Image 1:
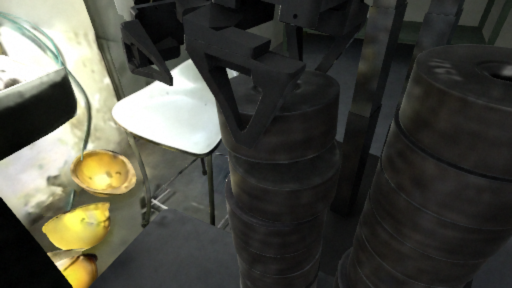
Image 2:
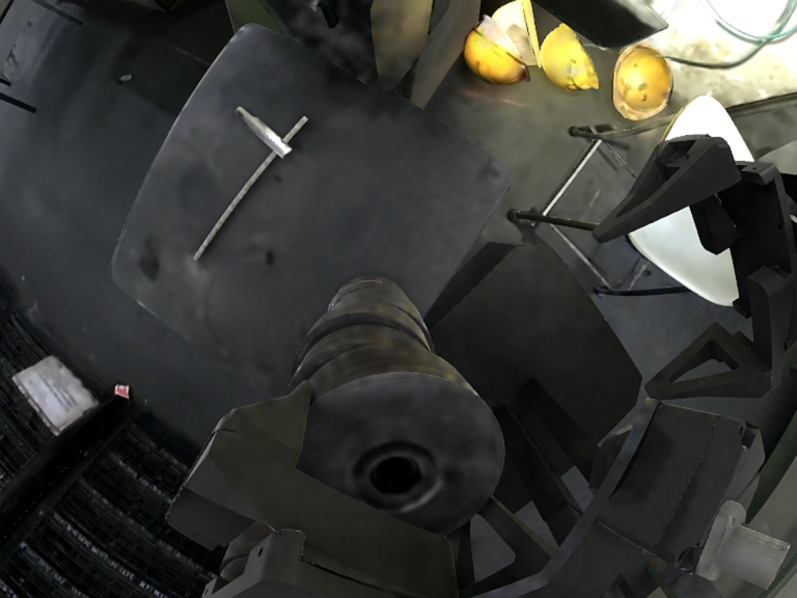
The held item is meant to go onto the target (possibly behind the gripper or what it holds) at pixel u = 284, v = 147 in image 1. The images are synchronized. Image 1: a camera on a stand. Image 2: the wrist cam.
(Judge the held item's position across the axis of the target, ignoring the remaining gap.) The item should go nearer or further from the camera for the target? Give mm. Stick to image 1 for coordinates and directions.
Nearer, 9.6 mm.

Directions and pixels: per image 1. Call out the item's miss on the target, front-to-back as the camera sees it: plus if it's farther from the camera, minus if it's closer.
+9.6 mm

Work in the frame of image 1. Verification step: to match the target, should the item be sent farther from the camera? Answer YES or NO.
NO

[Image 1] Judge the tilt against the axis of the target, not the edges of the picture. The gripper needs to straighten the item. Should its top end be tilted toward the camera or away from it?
toward

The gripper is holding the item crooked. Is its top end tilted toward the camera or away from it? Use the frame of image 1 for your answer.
away

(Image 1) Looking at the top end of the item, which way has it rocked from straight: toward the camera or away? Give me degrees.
Away from the camera, 5°

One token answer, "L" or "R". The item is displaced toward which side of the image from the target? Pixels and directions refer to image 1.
L

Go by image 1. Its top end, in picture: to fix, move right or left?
right

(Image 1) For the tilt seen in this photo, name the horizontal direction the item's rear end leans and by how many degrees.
Left, 3°

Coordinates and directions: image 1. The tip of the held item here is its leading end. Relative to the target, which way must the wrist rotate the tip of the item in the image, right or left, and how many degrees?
Left, 3 degrees
